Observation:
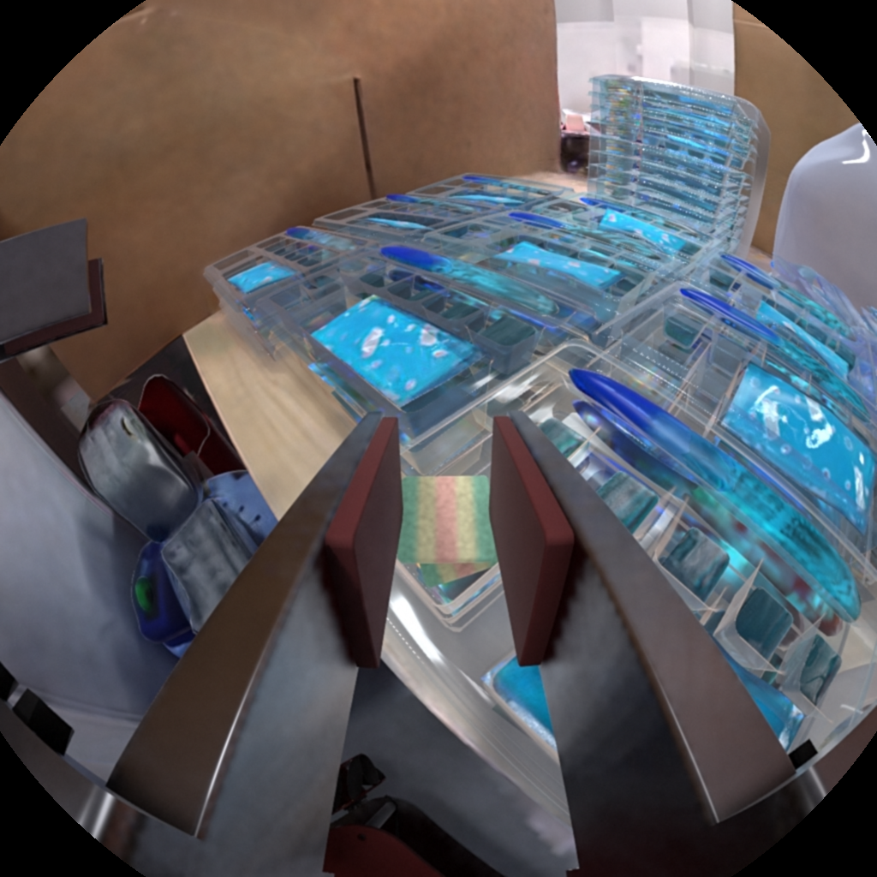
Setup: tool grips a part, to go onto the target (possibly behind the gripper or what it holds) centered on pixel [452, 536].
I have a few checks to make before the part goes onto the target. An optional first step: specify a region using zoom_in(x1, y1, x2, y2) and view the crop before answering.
zoom_in(340, 430, 530, 620)
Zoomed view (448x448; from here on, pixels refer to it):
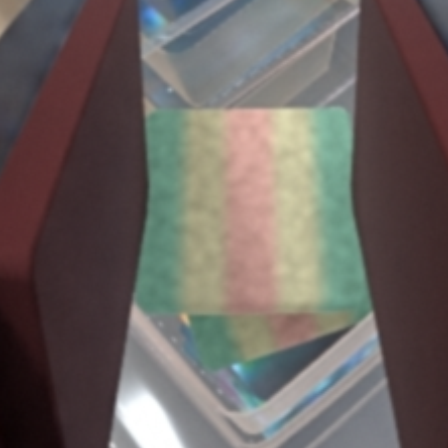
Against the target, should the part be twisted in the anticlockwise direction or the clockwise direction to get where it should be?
anticlockwise
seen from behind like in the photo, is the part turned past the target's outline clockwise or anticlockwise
clockwise
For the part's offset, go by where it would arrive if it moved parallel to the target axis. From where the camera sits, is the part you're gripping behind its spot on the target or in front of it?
In front
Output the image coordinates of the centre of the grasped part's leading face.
(249, 213)
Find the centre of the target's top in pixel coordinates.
(265, 251)
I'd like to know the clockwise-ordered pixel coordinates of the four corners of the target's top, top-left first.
(149, 199), (319, 144), (391, 304), (202, 369)
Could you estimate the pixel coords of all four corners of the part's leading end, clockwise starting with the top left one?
(148, 122), (347, 120), (365, 313), (137, 316)
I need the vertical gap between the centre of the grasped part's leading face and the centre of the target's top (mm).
12.5
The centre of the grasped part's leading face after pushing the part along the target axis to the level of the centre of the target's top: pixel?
(259, 265)
